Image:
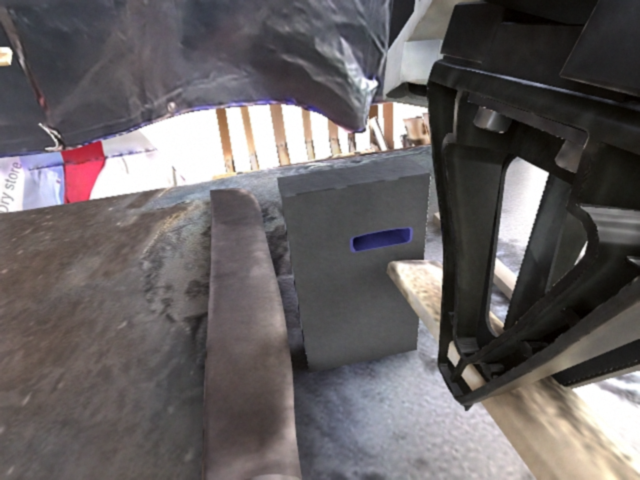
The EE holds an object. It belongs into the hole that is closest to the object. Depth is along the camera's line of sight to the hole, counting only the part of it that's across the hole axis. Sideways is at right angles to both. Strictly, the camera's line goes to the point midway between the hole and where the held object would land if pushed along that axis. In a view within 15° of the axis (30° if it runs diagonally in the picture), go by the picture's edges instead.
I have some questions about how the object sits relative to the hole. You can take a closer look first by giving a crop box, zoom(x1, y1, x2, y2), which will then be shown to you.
zoom(370, 210, 640, 480)
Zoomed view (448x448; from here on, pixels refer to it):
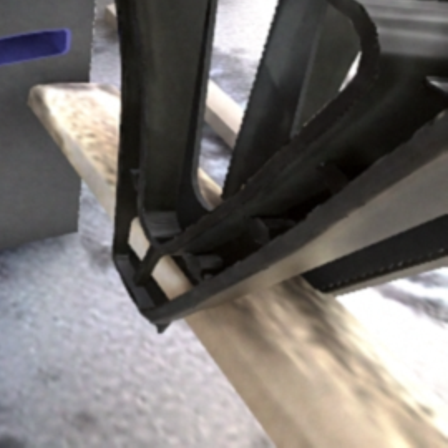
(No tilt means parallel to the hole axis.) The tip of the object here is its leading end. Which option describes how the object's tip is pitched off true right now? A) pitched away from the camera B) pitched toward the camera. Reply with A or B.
A
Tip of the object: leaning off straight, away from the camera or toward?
Away
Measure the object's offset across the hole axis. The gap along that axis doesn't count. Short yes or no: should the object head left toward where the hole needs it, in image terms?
Yes
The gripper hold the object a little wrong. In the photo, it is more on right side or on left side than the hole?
Right side
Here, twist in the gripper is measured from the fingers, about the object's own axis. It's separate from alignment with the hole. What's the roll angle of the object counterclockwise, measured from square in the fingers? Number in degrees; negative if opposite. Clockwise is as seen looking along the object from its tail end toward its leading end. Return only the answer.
3.4
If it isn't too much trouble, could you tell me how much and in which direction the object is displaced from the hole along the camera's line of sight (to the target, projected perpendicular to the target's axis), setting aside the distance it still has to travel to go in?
16.2 mm away from the camera
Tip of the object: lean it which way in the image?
Right
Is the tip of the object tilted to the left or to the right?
The tip is tilted to the left.
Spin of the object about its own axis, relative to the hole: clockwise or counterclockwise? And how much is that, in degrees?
11.6° clockwise
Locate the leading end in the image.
[71, 94]
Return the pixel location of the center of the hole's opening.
[19, 48]
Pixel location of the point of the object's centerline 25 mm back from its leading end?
[126, 156]
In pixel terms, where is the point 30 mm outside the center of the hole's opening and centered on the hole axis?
[73, 125]
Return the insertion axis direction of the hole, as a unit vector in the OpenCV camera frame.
[-0.18, -0.49, 0.85]
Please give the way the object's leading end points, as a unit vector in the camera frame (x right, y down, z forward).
[-0.20, -0.43, 0.88]
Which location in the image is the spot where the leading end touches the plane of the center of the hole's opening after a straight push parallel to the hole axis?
[63, 83]
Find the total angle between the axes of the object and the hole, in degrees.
3.6
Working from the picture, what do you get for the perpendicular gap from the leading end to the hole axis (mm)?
16.5
